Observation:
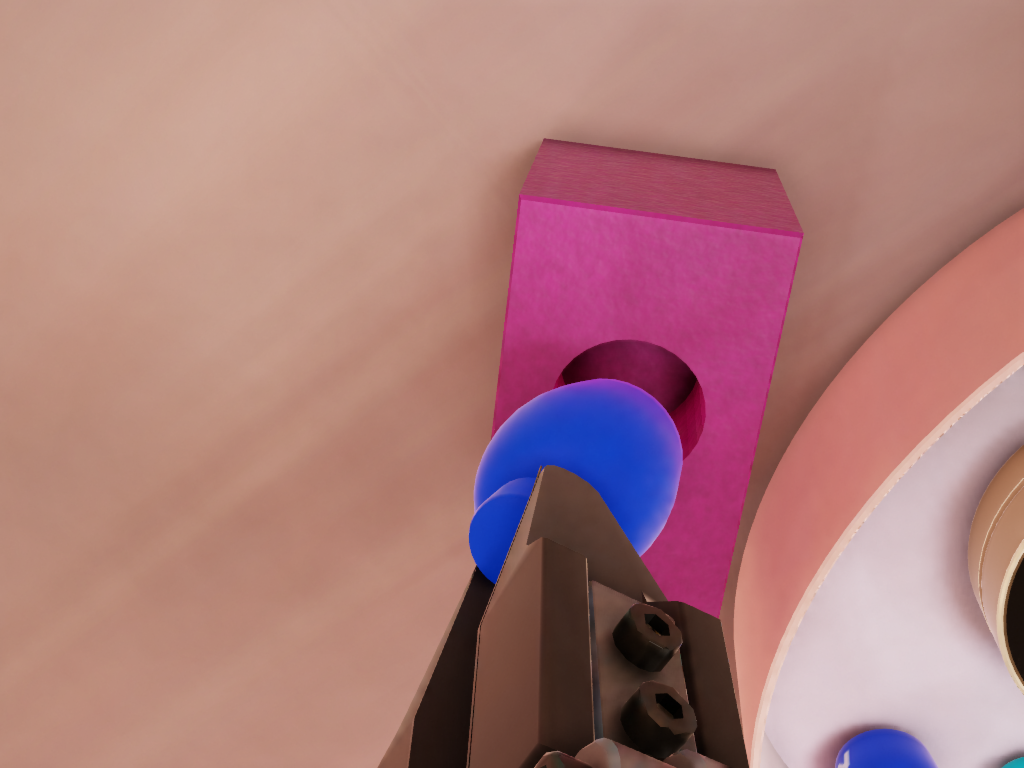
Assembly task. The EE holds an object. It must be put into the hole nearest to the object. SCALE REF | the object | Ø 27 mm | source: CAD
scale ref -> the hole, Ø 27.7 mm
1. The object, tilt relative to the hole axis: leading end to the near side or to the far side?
far side
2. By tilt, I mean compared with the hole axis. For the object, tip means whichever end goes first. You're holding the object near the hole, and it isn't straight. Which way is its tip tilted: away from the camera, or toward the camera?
away
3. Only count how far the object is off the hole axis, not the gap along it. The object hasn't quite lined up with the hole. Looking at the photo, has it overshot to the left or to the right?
It has overshot to the left.
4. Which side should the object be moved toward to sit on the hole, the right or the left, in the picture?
right
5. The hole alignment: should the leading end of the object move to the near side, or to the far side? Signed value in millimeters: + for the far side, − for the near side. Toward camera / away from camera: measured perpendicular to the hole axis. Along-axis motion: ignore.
6
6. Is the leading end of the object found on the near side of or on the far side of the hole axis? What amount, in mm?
near side, 6 mm
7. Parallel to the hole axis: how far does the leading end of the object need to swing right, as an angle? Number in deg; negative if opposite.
-15
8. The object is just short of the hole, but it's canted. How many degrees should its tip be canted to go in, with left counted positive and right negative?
+15°
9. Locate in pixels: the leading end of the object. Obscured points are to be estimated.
[611, 449]
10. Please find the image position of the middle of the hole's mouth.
[627, 412]
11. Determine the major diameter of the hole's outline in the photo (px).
156 px
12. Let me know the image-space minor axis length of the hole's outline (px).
141 px
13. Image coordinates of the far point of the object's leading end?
[604, 518]
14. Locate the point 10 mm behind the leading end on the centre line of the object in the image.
[591, 469]
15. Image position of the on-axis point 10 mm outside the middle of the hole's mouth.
[625, 436]
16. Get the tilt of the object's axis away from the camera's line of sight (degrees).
24°
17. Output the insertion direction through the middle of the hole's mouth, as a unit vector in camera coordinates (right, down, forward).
[0.11, -0.39, 0.91]
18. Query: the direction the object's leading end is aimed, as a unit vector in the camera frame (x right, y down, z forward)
[0.37, -0.24, 0.90]
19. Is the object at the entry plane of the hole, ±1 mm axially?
no
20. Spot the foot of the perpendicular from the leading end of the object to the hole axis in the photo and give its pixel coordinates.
[623, 483]
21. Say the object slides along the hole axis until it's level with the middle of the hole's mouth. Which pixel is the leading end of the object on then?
[616, 380]
